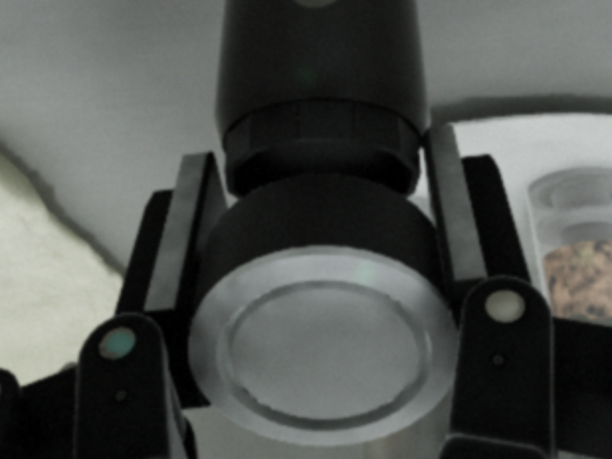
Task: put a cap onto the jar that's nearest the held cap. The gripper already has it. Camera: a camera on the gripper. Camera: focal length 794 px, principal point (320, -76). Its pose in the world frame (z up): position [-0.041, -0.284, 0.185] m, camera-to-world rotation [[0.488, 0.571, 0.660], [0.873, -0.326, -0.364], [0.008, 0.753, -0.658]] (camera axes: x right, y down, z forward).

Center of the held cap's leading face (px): (324, 269)
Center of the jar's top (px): (322, 182)
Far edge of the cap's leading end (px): (324, 354)
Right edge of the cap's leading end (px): (446, 268)
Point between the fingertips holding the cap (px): (324, 173)
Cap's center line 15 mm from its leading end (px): (324, 347)
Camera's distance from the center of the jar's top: 15.0 cm
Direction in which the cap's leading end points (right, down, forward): [0.00, -0.40, 0.92]
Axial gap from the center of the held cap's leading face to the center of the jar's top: 14.6 mm
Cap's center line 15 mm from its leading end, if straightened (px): (325, 368)
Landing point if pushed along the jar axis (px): (323, 186)
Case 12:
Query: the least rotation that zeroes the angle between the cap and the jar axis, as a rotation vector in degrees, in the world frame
[12, 22, 0]
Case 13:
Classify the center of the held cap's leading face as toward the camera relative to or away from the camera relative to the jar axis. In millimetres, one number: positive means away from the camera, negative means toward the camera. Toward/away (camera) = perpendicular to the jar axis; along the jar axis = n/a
1.7
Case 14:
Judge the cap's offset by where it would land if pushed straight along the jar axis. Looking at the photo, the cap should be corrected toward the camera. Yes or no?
Yes
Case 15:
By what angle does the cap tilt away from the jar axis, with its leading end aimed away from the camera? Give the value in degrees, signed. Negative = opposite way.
25
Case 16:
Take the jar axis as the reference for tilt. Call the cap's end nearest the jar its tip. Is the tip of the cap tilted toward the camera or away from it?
away
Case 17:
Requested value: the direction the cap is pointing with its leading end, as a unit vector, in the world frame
[0.38, -0.20, -0.90]
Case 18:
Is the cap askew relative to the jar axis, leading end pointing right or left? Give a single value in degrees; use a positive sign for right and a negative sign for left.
0
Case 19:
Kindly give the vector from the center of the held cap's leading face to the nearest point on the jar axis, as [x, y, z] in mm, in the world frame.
[-1.5, 0.7, 0.0]
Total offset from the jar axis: 1.7 mm
